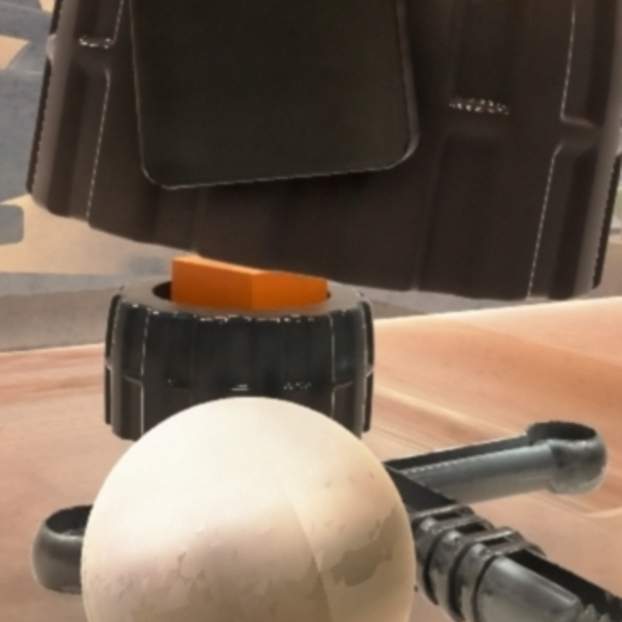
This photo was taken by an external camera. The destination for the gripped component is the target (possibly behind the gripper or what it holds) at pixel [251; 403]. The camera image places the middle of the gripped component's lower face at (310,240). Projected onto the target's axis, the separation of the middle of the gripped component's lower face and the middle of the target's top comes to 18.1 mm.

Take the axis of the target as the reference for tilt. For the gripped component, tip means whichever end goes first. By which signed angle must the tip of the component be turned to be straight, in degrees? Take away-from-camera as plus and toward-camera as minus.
-2°
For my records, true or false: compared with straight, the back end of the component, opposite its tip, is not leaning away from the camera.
True
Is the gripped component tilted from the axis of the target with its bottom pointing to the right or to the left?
Left
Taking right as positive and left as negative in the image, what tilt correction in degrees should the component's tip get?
8°
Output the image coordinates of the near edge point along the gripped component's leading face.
(315,285)
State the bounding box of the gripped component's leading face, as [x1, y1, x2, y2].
[25, 188, 596, 307]
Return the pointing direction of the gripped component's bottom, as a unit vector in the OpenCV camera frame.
[-0.16, 0.98, 0.11]
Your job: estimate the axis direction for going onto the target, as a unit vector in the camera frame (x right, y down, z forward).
[-0.02, 1.00, 0.08]
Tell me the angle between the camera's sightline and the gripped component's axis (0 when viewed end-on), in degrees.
83°
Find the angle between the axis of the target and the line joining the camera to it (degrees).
78°
